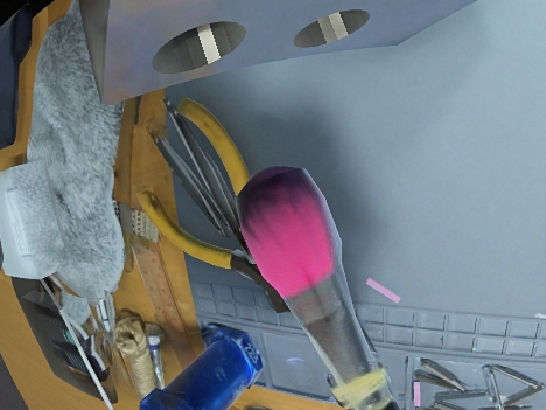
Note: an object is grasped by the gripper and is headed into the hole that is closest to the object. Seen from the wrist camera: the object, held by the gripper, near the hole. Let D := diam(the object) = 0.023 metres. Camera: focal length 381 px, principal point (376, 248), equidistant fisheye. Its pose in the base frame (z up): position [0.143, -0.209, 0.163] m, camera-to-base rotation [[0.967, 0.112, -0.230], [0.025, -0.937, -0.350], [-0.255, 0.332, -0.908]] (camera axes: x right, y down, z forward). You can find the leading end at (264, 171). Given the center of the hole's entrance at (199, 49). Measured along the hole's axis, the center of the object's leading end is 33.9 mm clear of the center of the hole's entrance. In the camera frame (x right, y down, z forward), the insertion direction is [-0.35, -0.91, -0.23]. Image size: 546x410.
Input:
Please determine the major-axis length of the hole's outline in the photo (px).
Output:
100 px

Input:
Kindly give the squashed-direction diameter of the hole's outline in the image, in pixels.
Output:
39 px

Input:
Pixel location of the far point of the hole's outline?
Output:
(206, 65)

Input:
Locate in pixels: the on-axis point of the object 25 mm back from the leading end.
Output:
(302, 261)

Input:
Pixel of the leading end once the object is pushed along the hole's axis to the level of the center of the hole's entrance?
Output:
(222, 55)

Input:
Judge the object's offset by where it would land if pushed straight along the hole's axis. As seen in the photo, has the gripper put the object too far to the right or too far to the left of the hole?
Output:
It has put it too far to the right.

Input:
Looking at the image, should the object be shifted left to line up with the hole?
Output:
Yes

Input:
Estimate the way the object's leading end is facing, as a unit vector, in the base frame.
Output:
[-0.46, 0.88, -0.11]

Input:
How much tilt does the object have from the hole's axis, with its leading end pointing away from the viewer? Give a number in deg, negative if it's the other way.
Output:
+8

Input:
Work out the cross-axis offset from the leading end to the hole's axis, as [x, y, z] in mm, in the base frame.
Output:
[1.3, 0.6, 10.9]

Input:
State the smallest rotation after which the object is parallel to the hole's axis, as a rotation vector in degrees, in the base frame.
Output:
[6, 2, -5]

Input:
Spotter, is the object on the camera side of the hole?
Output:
No

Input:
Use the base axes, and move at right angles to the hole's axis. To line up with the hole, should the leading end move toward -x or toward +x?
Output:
+x
